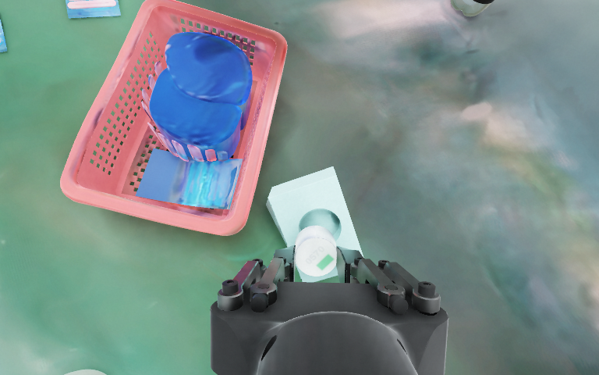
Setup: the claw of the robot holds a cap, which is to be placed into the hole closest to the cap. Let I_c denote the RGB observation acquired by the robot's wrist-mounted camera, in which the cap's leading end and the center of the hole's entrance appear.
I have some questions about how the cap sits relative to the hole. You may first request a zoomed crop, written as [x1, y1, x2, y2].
[270, 190, 380, 300]
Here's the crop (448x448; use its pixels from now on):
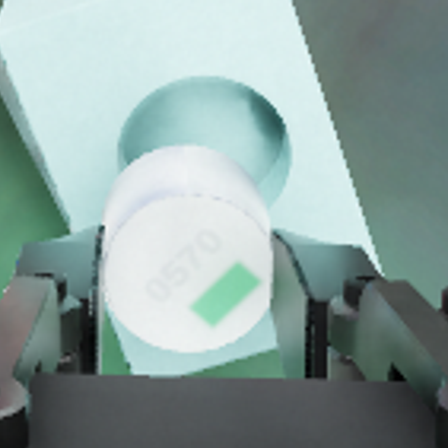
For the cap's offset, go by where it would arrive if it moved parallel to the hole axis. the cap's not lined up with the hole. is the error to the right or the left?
to the left
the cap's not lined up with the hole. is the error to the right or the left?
to the left
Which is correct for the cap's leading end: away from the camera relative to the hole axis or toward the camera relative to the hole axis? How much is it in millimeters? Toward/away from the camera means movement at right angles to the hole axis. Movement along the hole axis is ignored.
Away, 10.1 mm
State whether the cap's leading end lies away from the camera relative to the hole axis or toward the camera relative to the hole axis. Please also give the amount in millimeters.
Away, 10.1 mm
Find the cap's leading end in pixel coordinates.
(184, 221)
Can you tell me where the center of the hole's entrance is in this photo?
(203, 157)
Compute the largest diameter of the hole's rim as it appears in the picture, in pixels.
175 px
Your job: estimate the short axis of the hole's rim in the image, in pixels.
159 px
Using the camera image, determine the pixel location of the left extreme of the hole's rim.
(116, 162)
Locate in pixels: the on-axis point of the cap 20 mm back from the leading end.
(188, 269)
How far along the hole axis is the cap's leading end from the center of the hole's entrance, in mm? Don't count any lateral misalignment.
6.9 mm
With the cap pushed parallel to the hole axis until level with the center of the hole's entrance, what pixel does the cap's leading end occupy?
(183, 204)
